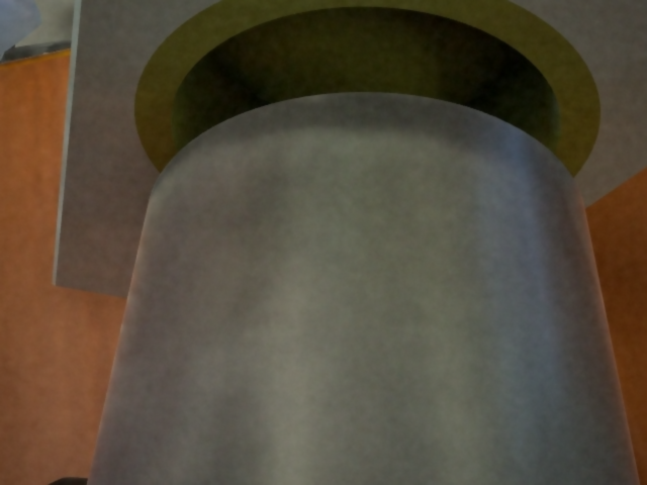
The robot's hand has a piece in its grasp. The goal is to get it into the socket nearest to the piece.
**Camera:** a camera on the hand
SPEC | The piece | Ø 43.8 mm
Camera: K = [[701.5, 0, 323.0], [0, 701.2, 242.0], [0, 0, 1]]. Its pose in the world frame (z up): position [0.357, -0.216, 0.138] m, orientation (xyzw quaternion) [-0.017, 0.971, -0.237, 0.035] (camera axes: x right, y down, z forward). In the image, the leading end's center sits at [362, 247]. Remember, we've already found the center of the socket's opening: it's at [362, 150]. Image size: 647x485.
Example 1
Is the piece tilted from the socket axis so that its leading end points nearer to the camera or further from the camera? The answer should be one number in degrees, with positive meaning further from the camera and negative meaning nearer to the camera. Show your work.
If it were straight, the piece would be seen about 63° from end-on
It's seen about 56° from end-on
Its back end leans 63 - 56 = 7° nearer to the camera, so its leading end points further from the camera
Final answer: 7
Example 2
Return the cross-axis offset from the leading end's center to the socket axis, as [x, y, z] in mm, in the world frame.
[0.4, 0.0, -3.5]
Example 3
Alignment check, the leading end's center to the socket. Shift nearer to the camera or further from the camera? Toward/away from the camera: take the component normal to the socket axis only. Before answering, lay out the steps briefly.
Leading end at [362, 247], socket at [362, 150]
Gap along the axis ≈ 14.6 mm
Pushed straight in, it lands at [365, 132]
Its miss has a component of 17.7 px nearer to the camera
Scale that way ≈ 5.1 px/mm
Offset = 17.7 / 5.1 = 3.5 mm
Final answer: Further
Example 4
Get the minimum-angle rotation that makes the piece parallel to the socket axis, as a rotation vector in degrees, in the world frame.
[-7, 0, -1]
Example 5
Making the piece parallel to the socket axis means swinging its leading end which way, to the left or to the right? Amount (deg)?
Right, 1 degree
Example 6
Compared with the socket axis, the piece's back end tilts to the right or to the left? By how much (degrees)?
Right, 1 degree
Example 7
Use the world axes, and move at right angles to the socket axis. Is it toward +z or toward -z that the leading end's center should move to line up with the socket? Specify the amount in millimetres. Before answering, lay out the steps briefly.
Move to the right ≈ -0.3 mm, along [-1.00, 0.00, -0.03]
Move further from the camera ≈ 3.5 mm, along [0.03, 0.00, -1.00]
z: -0.3 × -0.03 + 3.5 × -1.0 = -3.5 mm
Final answer: -z, 3.5 mm
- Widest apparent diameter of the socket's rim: 390 px
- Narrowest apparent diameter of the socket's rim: 231 px
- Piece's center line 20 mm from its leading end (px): [359, 437]
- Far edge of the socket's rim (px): [360, 238]
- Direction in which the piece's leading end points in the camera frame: [0.04, -0.83, 0.56]
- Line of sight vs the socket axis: 55 degrees
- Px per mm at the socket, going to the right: 8.5
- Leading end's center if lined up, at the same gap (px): [359, 262]
